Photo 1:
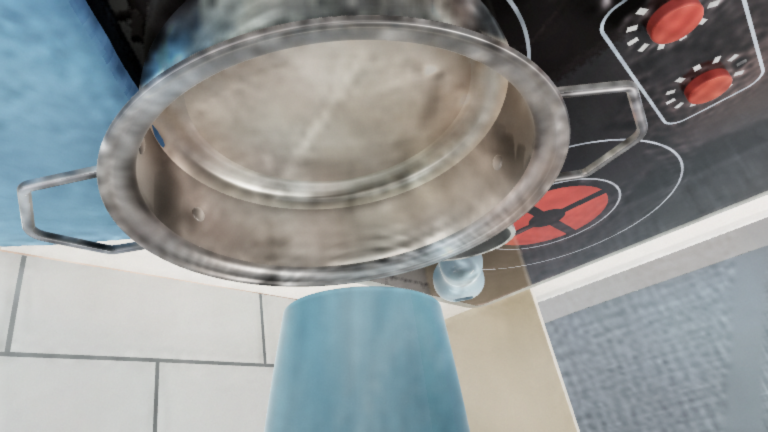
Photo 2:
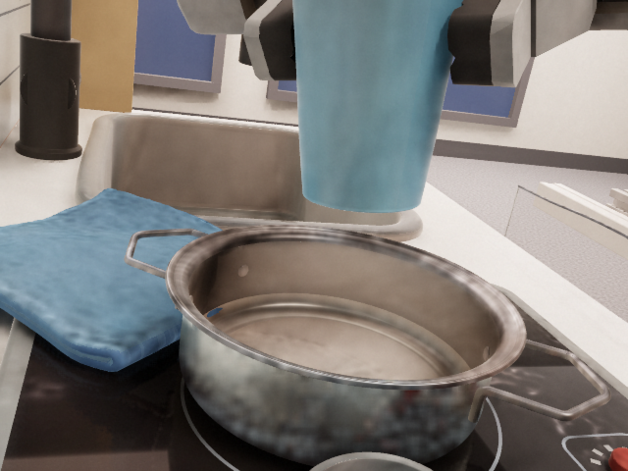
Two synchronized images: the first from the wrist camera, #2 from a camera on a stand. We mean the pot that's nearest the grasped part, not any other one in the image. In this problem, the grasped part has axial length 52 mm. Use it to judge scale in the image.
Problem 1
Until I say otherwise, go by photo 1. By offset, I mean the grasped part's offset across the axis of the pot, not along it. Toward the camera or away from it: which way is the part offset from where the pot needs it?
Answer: Away
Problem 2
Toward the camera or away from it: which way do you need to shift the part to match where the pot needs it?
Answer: Toward
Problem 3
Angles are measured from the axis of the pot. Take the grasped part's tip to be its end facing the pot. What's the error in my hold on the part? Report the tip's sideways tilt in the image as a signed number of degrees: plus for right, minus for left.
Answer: 6°
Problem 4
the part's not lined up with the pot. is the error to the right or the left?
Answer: to the right
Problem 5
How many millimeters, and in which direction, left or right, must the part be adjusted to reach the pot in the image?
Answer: 0.9 mm, left
